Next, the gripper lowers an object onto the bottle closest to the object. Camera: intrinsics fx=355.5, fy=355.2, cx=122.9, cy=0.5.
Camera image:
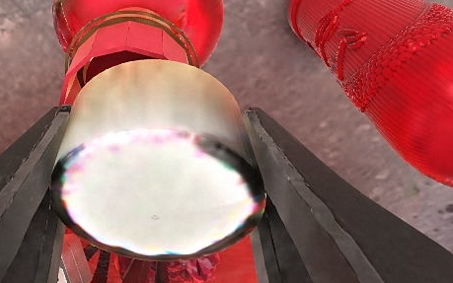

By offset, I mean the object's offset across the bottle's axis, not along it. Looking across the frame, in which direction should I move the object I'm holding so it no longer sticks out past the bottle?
To the left.
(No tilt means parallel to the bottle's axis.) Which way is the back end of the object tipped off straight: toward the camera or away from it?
The back end is tipped away from the camera.
